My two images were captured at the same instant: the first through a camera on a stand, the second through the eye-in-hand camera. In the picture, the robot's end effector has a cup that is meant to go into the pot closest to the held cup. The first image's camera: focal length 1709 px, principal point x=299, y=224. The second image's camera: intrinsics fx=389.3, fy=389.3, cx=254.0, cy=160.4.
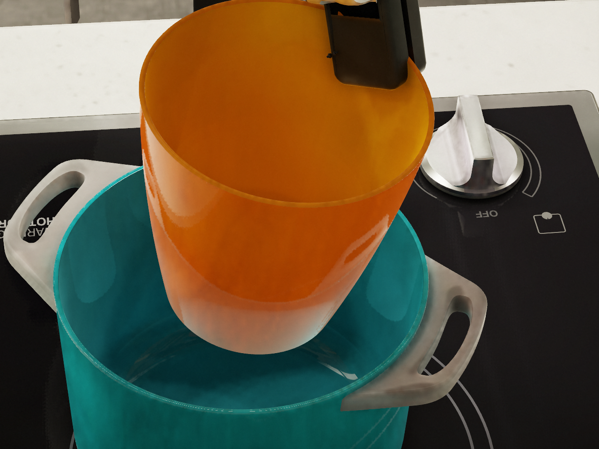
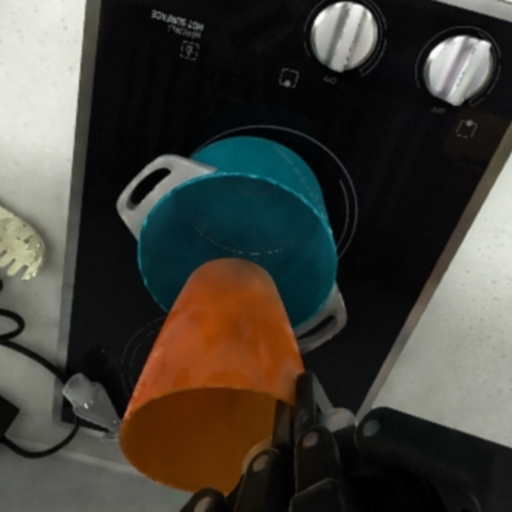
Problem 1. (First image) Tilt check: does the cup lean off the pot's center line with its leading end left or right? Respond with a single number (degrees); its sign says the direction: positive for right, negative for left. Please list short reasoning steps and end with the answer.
Leading end at x=250, y=288
50 mm back along its center line: x=273, y=172
If it were straight, that would be at x=252, y=160
The difference has a component of 20.3 px right
At about 3.66 px/mm, that's 20.3 / 3.66 = 5.5 mm
Its back end leans asin(5.5 / 50) = 6° that way, so its leading end points left
Answer: -6
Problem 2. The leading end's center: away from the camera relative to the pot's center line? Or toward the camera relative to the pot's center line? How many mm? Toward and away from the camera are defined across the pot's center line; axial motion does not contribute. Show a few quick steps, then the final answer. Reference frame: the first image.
The first image: leading end at x=250, y=288, pot at x=241, y=269
The second image: leading end at x=231, y=290, pot at x=235, y=264
Let g be the gap along the axis, d the offset away from the first image's camera, and s the offset to the right in the first image
s ≈ 2.9 mm
In the first image it looks -5.6 mm out along the axis: 0.71 g + 0.71 d = -5.6
In the second image it looks 14.4 mm out along the axis: 0.6 g - 0.78 d + 0.14 s = 14.4
Solving: g = 5.7 mm, d = -13.6 mm
Answer: 13.6 mm toward
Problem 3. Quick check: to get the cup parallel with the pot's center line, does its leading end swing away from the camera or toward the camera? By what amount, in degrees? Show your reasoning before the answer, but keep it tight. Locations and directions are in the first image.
If it were straight, the cup would be seen about 44° from end-on
It's seen about 40° from end-on
Its back end leans 44 - 40 = 4° toward the camera, so its leading end points away from the camera
Answer: 4° toward
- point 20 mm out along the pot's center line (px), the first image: x=241, y=221
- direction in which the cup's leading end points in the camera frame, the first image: [-0.14, 0.66, 0.74]
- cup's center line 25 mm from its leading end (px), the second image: x=228, y=328
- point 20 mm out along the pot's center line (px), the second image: x=230, y=288
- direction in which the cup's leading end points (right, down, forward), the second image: [0.00, -0.47, 0.88]
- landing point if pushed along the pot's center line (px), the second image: x=232, y=284
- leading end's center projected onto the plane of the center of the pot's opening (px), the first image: x=250, y=301
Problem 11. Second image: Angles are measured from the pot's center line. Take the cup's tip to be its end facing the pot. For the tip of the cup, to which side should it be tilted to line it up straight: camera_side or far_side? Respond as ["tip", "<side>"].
["tip", "far_side"]
